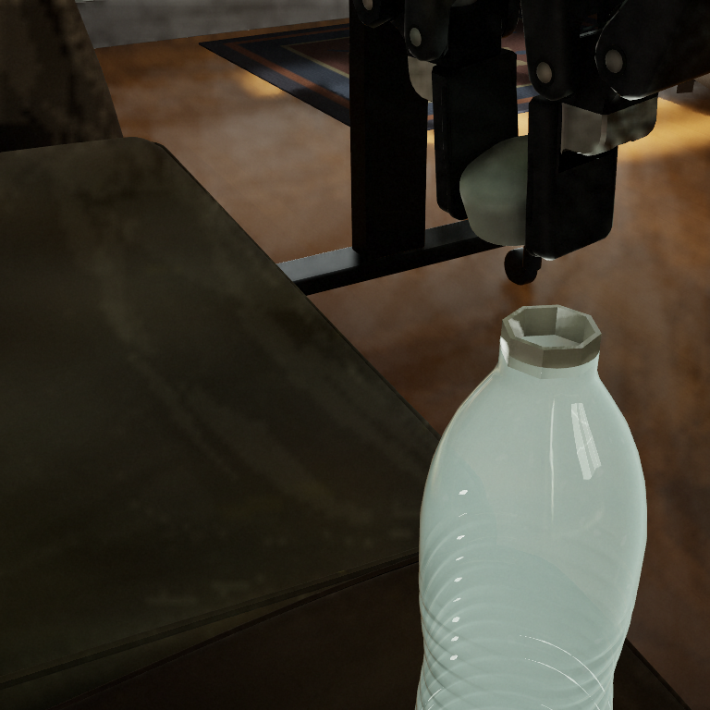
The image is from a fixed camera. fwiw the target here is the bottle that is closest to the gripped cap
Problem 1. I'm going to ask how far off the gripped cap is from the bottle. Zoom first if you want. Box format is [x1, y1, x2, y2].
[350, 120, 670, 440]
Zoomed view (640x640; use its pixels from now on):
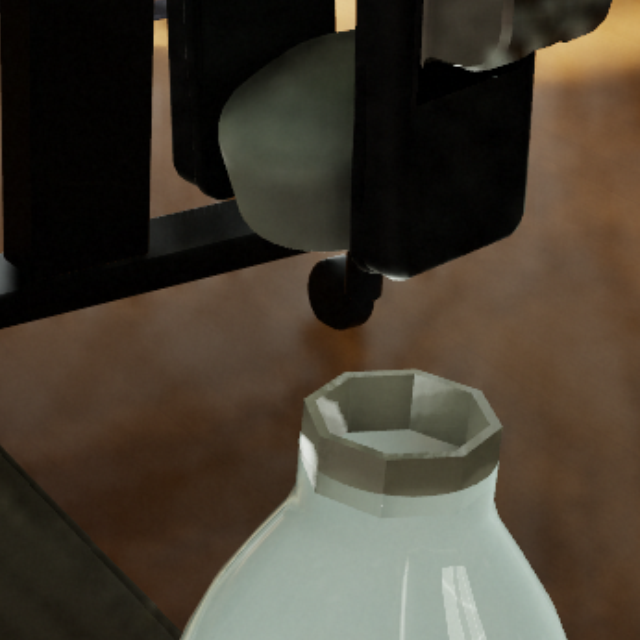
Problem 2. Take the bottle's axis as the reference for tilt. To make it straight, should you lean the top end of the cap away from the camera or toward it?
away
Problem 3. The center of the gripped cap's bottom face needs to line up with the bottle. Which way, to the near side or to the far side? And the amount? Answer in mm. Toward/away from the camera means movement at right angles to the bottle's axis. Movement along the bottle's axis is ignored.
7.6 mm to the near side
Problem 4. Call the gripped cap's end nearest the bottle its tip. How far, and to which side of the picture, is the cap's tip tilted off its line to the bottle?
15° to the right
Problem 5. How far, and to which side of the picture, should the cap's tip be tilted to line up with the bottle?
15° to the left
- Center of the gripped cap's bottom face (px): [356, 174]
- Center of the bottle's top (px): [401, 412]
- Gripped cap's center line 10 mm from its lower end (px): [338, 108]
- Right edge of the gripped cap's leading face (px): [478, 155]
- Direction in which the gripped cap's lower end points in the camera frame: [0.32, 0.69, 0.65]
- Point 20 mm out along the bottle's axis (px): [415, 265]
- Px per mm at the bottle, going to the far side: 3.7
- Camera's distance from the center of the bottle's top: 25.7 cm
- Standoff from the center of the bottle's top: 28.2 mm
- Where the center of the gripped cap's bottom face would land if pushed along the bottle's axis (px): [340, 379]
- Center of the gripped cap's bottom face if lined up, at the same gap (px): [421, 202]
